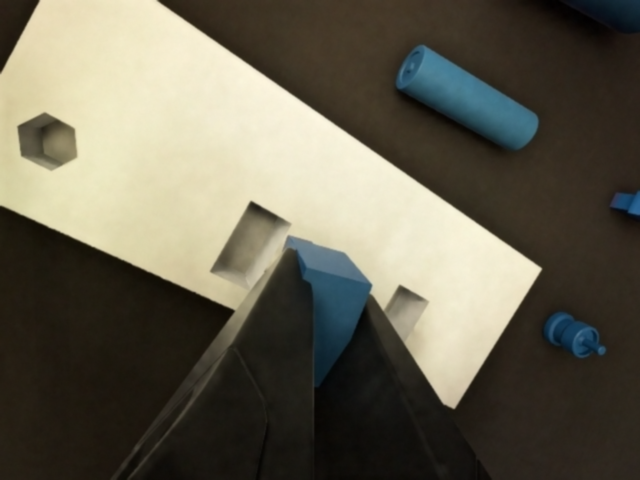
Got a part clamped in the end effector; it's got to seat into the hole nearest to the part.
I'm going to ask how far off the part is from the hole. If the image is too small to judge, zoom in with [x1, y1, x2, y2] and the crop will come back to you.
[180, 140, 410, 370]
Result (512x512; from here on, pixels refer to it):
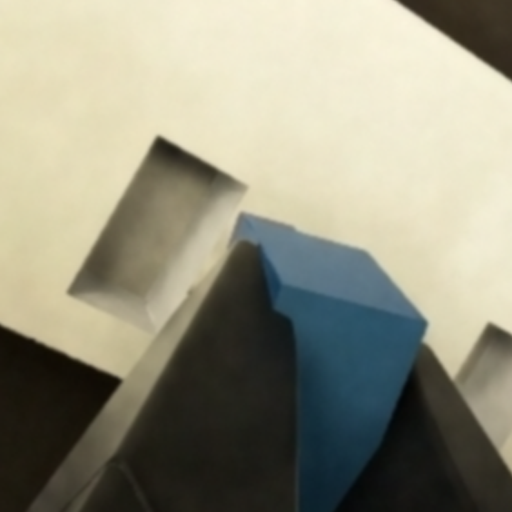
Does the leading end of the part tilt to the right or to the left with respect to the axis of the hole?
Right
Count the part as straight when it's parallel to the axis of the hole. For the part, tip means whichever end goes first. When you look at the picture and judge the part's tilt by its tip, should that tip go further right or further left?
The tip should go further left.
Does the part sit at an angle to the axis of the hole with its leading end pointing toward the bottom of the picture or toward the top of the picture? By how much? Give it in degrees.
Up, 4.2°
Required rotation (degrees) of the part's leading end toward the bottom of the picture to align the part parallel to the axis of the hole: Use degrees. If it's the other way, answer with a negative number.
+4.2
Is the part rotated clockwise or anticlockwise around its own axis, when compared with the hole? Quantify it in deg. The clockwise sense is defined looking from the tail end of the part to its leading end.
Anticlockwise, 12.8°
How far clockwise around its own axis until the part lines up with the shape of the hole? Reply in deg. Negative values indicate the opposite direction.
+12.8
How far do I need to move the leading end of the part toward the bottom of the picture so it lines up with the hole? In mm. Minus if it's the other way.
-1.3
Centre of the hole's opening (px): (158,239)
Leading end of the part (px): (250,295)
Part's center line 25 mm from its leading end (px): (304,415)
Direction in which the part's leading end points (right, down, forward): [-0.23, -0.30, 0.93]
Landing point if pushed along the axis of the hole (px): (212,245)
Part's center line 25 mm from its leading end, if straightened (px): (324,392)
